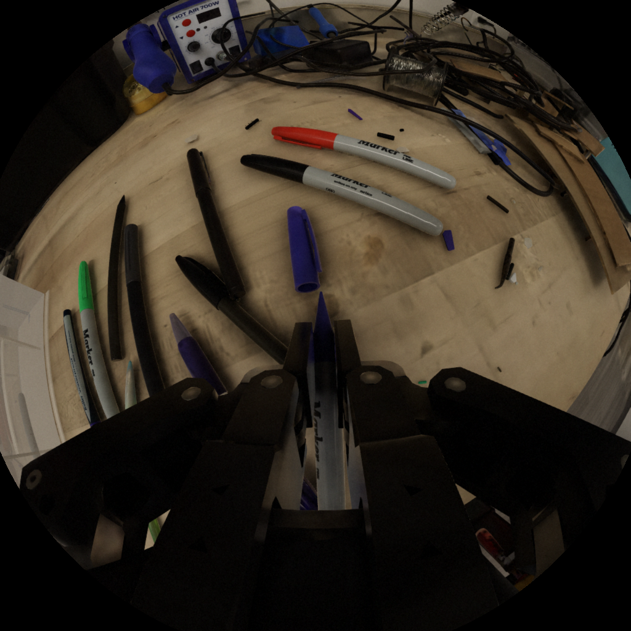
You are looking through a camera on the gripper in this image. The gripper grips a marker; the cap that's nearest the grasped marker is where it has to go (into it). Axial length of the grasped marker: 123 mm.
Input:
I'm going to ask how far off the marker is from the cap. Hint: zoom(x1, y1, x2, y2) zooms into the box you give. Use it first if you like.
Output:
zoom(280, 260, 380, 360)
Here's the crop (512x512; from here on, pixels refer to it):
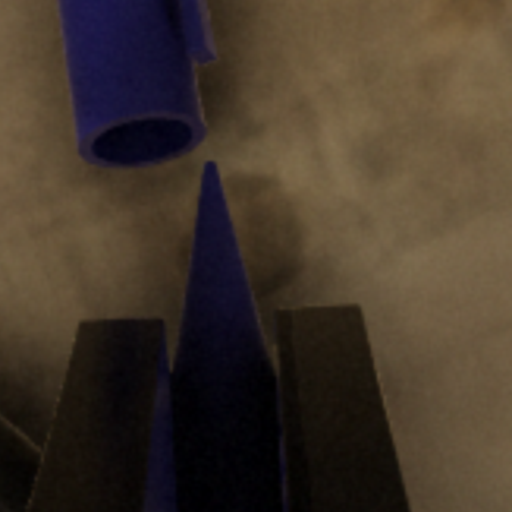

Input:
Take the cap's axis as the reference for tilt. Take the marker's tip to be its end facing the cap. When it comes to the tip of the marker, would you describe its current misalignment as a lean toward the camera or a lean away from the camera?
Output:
Away

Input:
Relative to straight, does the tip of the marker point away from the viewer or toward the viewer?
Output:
away

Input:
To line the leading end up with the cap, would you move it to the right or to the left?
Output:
Left

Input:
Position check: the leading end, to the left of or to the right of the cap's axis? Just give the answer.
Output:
Right

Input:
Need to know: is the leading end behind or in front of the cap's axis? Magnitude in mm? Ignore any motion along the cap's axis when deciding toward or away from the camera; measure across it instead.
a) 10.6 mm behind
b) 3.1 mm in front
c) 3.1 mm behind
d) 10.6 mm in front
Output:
b

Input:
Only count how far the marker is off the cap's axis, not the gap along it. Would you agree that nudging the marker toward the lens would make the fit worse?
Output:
Yes

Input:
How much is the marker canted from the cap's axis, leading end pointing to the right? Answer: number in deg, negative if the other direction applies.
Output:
7

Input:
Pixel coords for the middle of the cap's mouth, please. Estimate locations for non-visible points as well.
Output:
(142, 141)

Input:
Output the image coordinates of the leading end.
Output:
(210, 162)

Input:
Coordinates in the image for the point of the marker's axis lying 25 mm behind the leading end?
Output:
(226, 445)

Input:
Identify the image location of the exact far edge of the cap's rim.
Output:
(147, 161)

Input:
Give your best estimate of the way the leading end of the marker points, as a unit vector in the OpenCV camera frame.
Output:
[-0.04, -0.93, 0.37]

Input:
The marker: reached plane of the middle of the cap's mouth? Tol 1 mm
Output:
No

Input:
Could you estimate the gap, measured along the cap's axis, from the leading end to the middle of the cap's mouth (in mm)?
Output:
4.5 mm

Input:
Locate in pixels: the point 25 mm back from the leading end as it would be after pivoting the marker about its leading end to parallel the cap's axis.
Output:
(262, 446)

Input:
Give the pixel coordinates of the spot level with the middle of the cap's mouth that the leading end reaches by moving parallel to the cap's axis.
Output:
(201, 116)

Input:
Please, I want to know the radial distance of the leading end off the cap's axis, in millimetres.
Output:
6.4 mm
